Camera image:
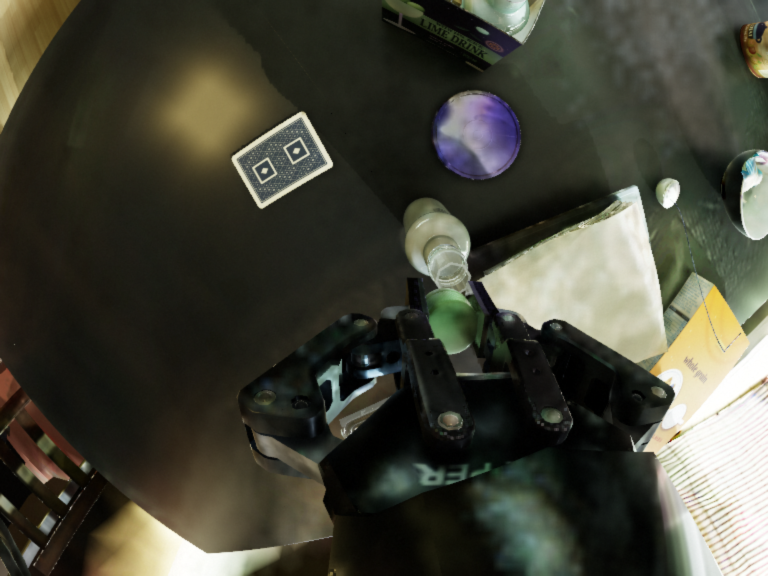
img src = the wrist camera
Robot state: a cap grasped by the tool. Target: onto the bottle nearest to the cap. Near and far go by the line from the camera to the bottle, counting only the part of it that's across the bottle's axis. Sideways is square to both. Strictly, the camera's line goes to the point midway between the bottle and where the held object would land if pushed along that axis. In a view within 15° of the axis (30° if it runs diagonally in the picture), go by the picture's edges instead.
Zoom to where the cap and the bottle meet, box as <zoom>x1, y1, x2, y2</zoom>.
<zoom>370, 270, 490, 390</zoom>
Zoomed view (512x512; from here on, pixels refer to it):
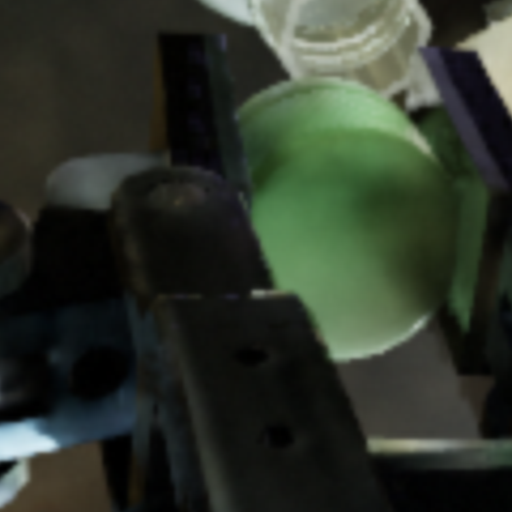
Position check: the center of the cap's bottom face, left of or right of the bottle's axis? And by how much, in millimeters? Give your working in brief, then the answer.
Leading end at (314, 181), bottle at (355, 40)
Gap along the axis ≈ 28.7 mm
Pushed straight on, it lands at (283, 81)
Its miss has a component of 81.2 px left
Scale that way ≈ 7.62 px/mm
Offset = 81.2 / 7.62 = 10.7 mm
So: Left, 10.7 mm
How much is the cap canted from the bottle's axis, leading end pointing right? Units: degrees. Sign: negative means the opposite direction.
-4
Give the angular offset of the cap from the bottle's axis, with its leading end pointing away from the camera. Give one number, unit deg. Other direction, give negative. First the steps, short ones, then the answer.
Leading end at (314, 181)
20 mm back along its center line: (342, 240)
If it were straight, that would be at (340, 270)
The difference has a component of 26.3 px toward the camera
At about 8.34 px/mm, that's 26.3 / 8.34 = 3.2 mm
Its back end leans asin(3.2 / 20) = 9° that way, so its leading end points away from the camera
So: 9
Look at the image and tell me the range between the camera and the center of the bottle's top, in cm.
19.8 cm
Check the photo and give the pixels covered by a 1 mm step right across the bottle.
7.6
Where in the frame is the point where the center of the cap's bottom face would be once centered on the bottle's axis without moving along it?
(396, 135)
